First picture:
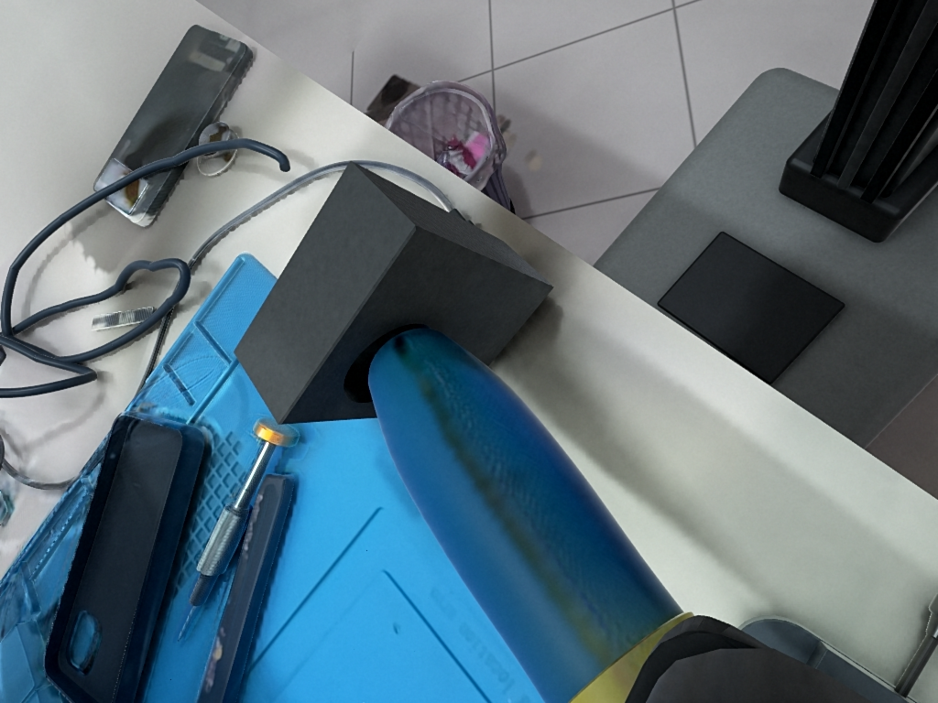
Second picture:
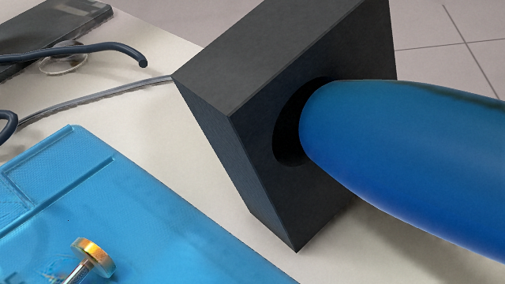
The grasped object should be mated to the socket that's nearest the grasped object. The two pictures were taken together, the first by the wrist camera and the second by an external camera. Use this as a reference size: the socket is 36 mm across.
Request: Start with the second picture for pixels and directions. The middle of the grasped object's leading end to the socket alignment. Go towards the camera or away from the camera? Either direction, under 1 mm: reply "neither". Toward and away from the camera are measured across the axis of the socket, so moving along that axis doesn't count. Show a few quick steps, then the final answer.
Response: The second picture: leading end at (326, 120), socket at (309, 123)
The first picture: leading end at (407, 361), socket at (391, 364)
Let g be the gap along the axis, d the offset away from the second picture's camera, and s the offset downward in the second picture
s ≈ -3.9 mm
In the second picture it looks 4.6 mm out along the axis: 0.82 g + 0.57 d + 0.01 s = 4.6
In the first picture it looks 4.8 mm across the axis (right is positive): 0.82 d - 0.57 s = 4.8
Solving: g = 3.5 mm, d = 3.1 mm
Final answer: towards
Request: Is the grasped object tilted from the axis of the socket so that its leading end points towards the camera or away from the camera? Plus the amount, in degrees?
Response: 11° away
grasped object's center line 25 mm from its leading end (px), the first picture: (443, 411)
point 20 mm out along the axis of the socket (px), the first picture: (426, 407)
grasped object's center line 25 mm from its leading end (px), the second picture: (380, 139)
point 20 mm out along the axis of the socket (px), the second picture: (351, 149)
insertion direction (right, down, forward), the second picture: [-0.63, -0.46, 0.63]
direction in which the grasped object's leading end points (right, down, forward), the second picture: [-0.58, -0.27, 0.77]
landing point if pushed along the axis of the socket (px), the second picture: (319, 116)
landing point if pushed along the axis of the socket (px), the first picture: (402, 354)
